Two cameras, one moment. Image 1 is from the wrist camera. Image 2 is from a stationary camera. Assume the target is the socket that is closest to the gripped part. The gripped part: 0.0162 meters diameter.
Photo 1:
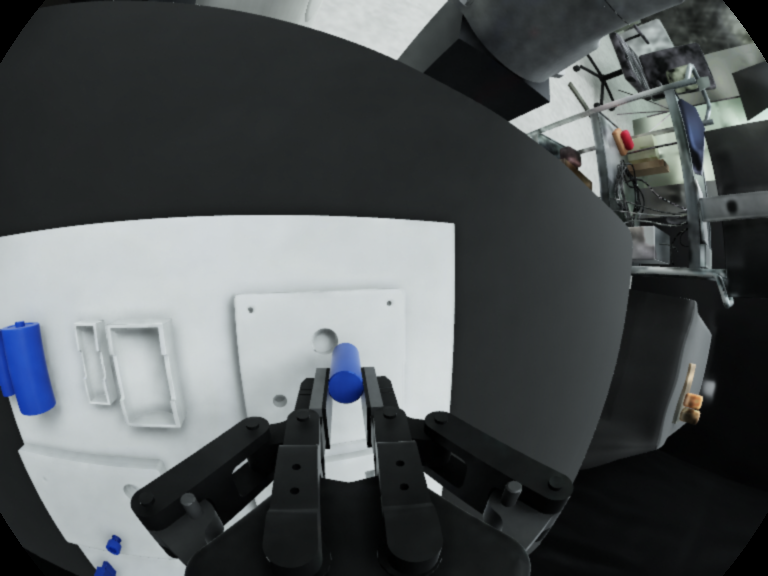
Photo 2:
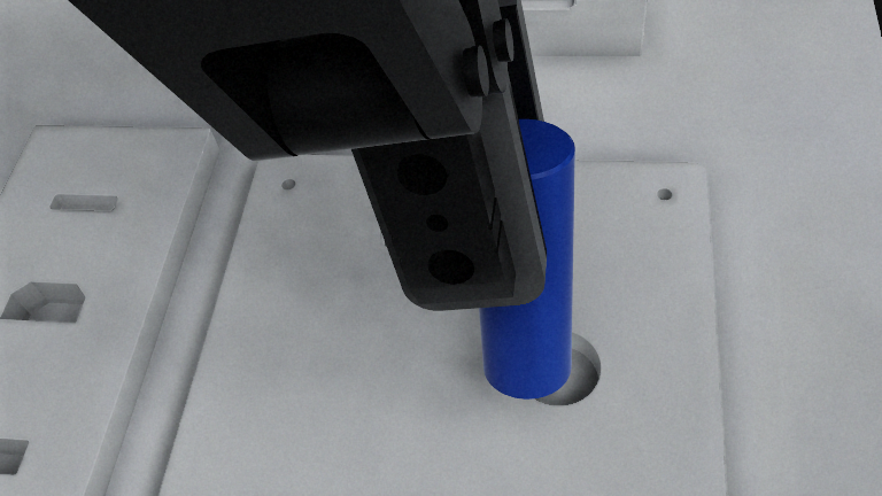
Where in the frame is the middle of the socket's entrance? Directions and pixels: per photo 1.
(324, 341)
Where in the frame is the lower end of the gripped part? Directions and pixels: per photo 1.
(345, 355)
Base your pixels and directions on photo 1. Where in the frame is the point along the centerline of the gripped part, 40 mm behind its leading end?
(345, 380)
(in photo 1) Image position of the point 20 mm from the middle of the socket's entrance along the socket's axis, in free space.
(331, 349)
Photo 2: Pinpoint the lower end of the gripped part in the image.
(527, 367)
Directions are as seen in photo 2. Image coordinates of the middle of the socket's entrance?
(557, 366)
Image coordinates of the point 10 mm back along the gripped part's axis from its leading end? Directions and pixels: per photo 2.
(526, 329)
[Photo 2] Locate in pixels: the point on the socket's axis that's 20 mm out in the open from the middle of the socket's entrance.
(558, 317)
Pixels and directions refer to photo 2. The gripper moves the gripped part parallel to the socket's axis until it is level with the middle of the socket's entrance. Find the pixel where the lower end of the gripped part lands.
(529, 405)
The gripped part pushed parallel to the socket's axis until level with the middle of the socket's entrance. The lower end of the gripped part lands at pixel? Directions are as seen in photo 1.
(338, 348)
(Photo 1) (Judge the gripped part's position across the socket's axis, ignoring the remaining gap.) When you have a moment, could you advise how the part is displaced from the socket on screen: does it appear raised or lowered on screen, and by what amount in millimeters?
Lowered, 5 mm
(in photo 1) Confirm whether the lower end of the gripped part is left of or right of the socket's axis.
Right
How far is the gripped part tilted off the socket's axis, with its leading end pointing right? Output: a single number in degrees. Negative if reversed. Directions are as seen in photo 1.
+15
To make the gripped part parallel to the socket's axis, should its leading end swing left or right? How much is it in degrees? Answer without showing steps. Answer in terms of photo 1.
Left, 15 degrees
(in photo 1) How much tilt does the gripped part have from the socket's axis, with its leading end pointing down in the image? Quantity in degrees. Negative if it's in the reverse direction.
-1
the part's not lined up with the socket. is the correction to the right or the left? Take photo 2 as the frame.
to the right
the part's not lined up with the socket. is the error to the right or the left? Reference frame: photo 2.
to the left
